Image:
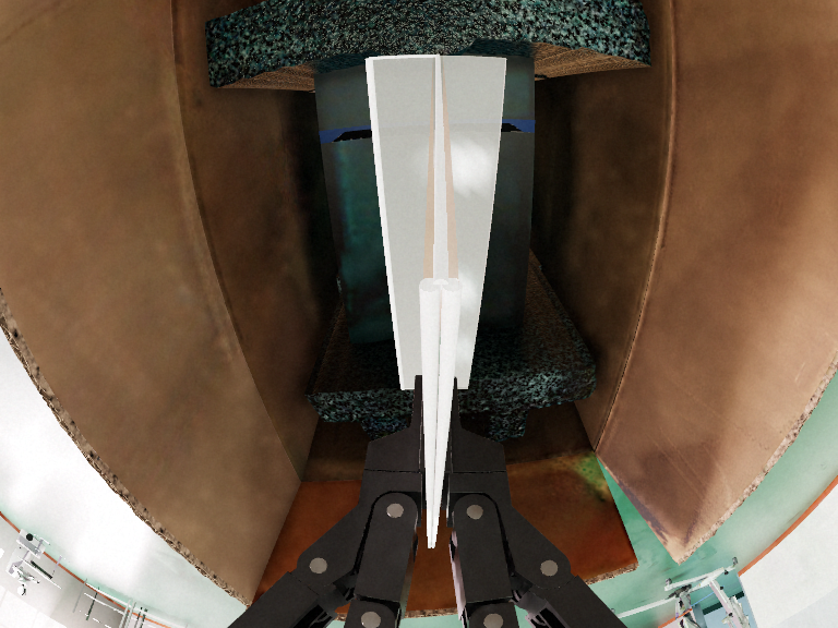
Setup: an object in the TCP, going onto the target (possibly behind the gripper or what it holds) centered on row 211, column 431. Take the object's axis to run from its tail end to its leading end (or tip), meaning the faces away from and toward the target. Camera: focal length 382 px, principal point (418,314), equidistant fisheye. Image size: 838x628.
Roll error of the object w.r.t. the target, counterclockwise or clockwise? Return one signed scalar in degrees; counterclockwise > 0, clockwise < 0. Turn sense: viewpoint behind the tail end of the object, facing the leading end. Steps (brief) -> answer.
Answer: Across its leading end, its midline runs from (388,279) to (483,278)
Matched to the target, that would run from (388,280) to (483,277)
So it's rolled about 2° clockwise
So: -2

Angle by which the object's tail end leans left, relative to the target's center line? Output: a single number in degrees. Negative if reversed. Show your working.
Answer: Leading end at (435,278)
50 mm back along its center line: (437,368)
If it were straight, that would be at (439,339)
The difference has a component of 3.7 px left
At about 2.68 px/mm, that's 3.7 / 2.68 = 1.4 mm
Its tail end leans asin(1.4 / 50) = 2° that way, so its leading end points right
So: +2

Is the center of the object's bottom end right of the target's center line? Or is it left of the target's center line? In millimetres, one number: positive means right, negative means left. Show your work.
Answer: Leading end at (435,278), target at (431,211)
Gap along the axis ≈ 117.0 mm
Pushed straight on, it lands at (431,211)
Its miss has a component of 0.0 px left
Scale that way ≈ 1.33 px/mm
Offset = 0.0 / 1.33 = 0.0 mm
So: 0.0

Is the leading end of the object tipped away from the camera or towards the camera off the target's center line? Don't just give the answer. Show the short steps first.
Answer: If it were straight, the object would be seen about 26° from end-on
It's seen about 44° from end-on
Its tail end leans 44 - 26 = 18° away from the camera, so its leading end points towards the camera
So: Towards
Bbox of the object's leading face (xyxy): [365, 56, 505, 387]
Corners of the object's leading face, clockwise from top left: (365,56), (505,56), (467,387), (401,387)
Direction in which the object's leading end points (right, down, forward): [0.01, -0.76, 0.66]
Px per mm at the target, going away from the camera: 1.3
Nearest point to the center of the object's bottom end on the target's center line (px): (435,279)
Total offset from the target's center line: 0.3 mm
